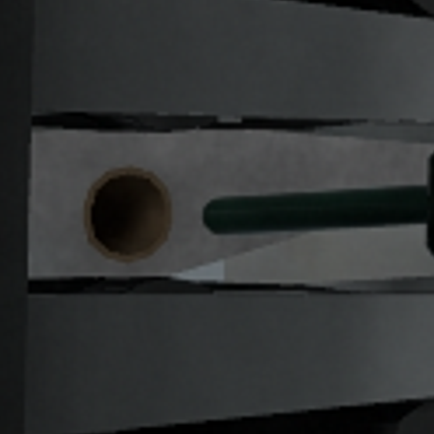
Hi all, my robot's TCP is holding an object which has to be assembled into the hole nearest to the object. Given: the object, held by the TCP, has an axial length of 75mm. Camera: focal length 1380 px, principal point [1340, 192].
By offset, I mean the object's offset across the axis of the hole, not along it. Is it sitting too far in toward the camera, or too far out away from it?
Too far in toward the camera

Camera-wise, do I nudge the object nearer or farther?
farther

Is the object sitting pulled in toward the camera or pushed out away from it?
Pulled in toward the camera, 2 mm.
